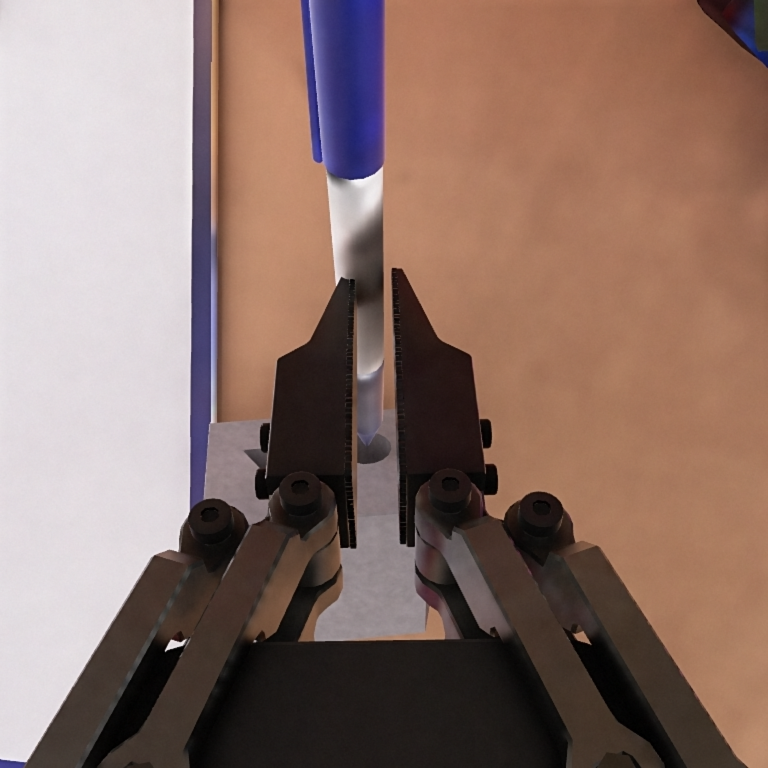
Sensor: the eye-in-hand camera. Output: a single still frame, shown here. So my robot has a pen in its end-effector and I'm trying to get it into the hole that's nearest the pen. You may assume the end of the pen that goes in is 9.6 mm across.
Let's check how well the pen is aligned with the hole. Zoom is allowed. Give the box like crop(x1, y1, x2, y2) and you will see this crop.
crop(260, 300, 460, 500)
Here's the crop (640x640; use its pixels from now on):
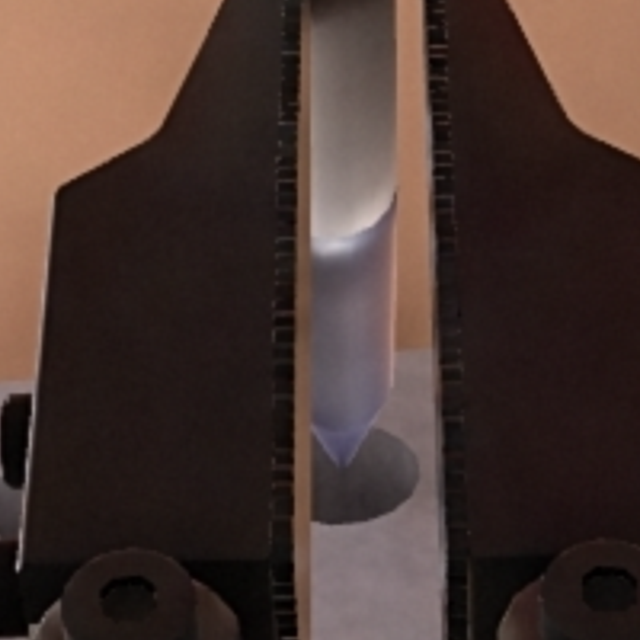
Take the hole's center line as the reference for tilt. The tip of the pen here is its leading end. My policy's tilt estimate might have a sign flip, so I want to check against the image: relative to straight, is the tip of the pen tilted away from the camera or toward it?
The tip is tilted away from the camera.
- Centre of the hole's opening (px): [339, 472]
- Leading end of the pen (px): [342, 459]
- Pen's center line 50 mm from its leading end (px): [328, 162]
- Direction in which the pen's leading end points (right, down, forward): [0.00, 0.49, 0.87]
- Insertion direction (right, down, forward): [0.01, 0.82, 0.57]
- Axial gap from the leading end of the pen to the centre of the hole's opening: 2 mm
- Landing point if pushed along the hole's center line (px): [342, 472]
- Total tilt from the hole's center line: 26 deg
